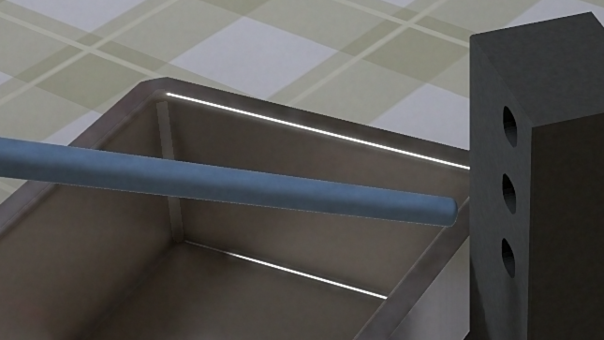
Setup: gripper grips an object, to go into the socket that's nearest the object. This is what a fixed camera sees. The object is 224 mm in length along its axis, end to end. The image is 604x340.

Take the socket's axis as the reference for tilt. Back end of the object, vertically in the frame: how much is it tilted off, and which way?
19°, up

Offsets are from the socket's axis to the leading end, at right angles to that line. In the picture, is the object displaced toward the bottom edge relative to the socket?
Yes

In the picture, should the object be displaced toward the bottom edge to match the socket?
No

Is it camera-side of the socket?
No.
